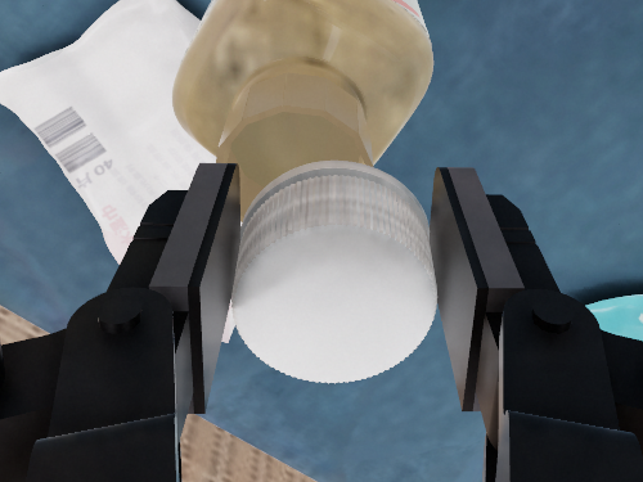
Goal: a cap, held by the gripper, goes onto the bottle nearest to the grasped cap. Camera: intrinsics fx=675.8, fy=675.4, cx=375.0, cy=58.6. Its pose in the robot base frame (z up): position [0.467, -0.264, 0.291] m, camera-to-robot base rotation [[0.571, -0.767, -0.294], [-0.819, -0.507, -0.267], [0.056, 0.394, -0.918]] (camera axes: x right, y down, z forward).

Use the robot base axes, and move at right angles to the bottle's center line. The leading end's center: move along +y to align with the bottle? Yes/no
yes
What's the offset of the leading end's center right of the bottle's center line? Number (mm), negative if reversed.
8.9
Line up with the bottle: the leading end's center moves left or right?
left
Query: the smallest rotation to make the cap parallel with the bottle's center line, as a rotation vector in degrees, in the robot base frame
[1, -1, 0]
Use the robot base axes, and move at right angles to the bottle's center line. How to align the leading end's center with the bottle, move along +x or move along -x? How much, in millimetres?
4.4 mm +x
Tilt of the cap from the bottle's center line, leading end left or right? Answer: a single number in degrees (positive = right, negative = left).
0
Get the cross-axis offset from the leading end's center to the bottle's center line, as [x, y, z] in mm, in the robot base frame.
[4.4, 13.0, 0.0]
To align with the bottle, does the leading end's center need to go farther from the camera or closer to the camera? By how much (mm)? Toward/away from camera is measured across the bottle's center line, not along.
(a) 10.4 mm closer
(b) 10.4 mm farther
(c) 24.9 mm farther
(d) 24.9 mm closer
a
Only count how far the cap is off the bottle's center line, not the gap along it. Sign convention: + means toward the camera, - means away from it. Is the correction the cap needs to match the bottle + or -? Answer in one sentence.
The correction is +.
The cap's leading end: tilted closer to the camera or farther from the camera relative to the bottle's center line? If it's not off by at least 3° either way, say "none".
none
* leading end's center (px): (335, 242)
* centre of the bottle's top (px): (293, 175)
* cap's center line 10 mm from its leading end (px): (335, 275)
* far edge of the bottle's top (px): (291, 240)
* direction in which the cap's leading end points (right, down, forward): [-0.06, -0.37, 0.93]
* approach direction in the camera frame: [-0.06, -0.39, 0.92]
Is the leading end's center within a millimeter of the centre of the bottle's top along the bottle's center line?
no
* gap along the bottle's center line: 7.5 mm
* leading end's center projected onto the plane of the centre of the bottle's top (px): (335, 219)
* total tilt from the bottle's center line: 1°
